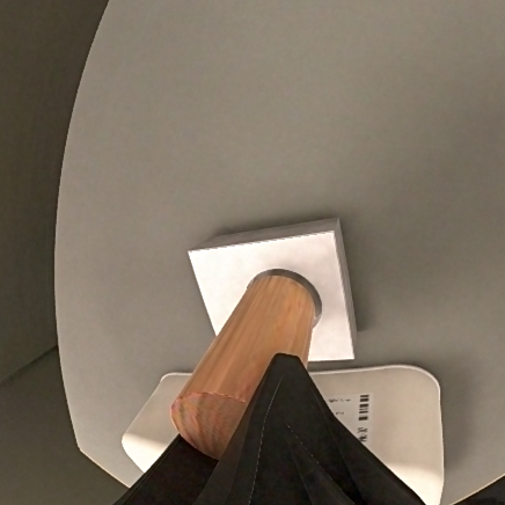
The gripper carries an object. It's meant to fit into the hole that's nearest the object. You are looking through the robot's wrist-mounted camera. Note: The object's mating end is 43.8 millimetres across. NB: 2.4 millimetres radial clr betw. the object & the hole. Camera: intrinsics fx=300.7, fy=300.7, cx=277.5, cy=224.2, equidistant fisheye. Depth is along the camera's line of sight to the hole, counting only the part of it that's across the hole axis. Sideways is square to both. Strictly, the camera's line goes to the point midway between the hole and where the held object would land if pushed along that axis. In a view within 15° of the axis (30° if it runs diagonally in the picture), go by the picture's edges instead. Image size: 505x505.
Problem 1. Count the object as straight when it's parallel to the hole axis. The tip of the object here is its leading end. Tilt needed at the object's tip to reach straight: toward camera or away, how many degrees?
Toward, 4°

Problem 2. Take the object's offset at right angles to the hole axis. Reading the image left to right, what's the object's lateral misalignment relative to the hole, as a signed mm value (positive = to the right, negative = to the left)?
-1 mm

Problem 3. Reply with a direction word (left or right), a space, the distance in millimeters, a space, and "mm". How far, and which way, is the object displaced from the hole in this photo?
left 1 mm

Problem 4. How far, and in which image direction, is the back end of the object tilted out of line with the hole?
4° to the right

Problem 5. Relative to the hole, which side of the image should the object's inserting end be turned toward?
Right
